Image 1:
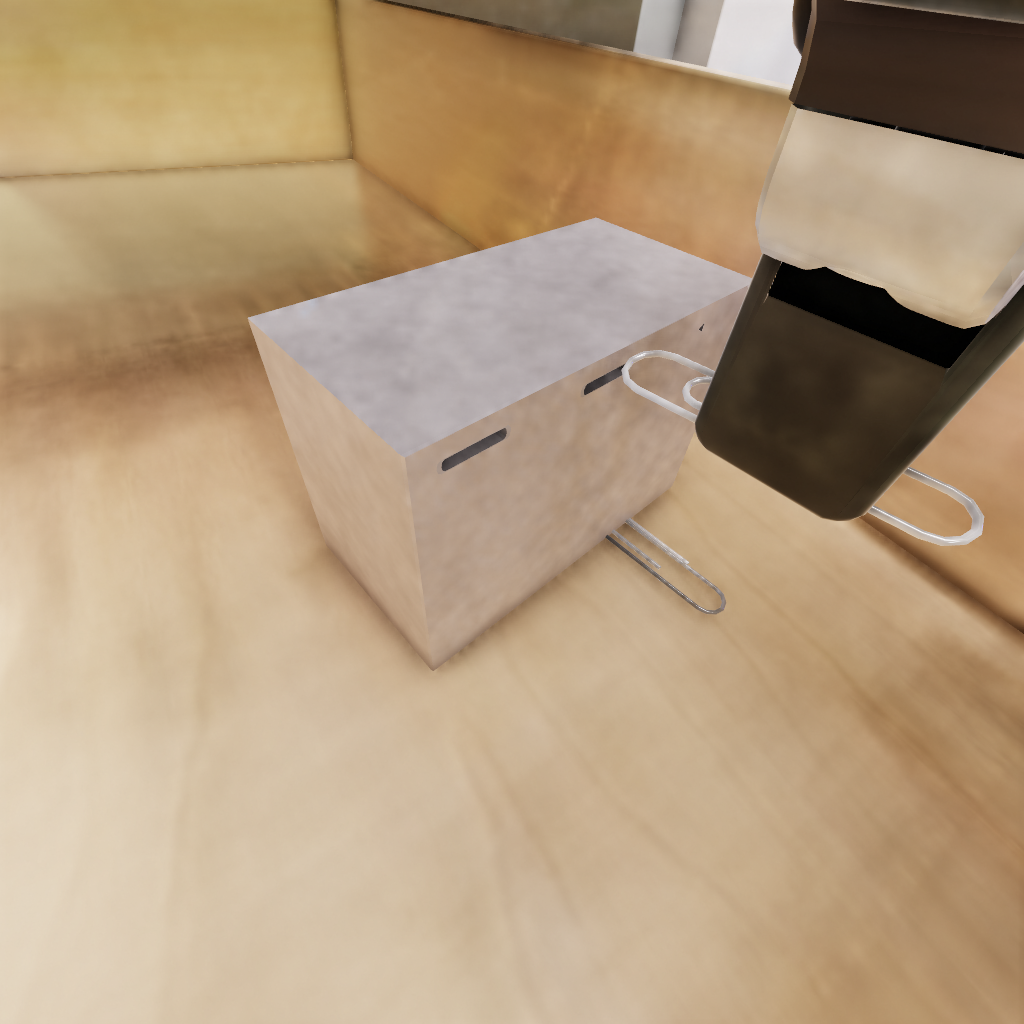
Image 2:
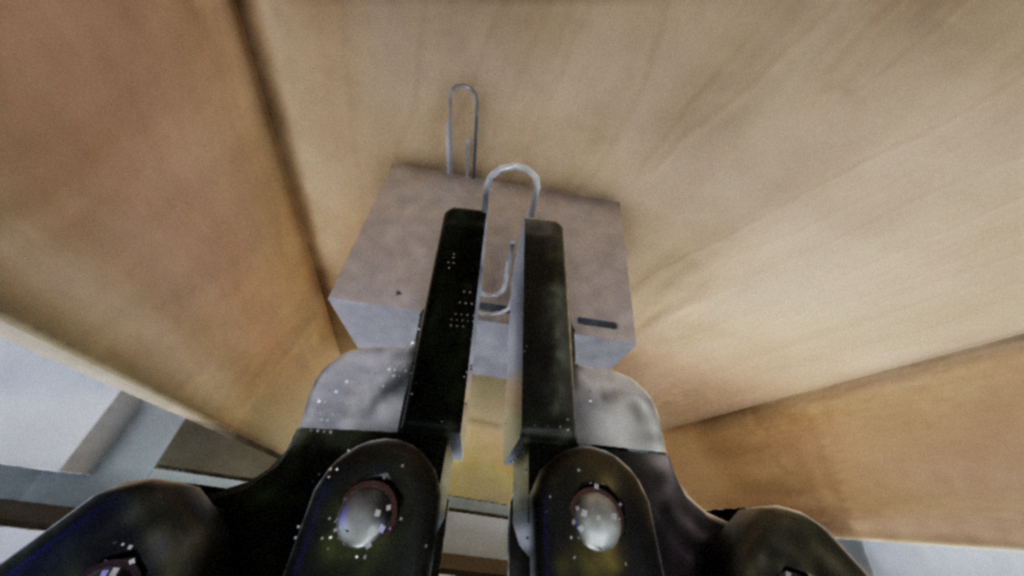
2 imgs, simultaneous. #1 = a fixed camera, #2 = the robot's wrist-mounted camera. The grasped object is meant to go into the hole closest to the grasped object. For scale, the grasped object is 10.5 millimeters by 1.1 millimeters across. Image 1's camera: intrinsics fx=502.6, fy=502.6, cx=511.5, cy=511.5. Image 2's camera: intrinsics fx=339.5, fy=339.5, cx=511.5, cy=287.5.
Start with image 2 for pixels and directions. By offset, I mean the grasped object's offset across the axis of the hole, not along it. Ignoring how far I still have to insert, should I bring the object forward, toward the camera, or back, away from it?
I should bring it back.
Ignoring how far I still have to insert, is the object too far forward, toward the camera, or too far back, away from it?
It's too far forward.
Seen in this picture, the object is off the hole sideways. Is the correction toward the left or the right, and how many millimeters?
Toward the right, 1.9 mm
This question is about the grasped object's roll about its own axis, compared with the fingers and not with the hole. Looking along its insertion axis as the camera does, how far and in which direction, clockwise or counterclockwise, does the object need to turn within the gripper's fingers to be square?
It needs to turn 8° clockwise in the fingers.
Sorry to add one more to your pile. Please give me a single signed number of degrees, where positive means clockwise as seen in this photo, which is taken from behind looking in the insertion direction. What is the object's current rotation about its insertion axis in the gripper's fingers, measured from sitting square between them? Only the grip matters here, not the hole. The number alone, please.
-8
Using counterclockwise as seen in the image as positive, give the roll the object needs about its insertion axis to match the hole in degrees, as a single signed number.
-12
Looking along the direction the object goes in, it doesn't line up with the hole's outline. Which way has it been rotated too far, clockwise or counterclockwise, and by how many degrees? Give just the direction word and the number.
counterclockwise 12
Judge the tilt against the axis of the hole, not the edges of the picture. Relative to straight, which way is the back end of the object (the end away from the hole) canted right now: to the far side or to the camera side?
Camera side
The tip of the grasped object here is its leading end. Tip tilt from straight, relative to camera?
2° away from the camera.
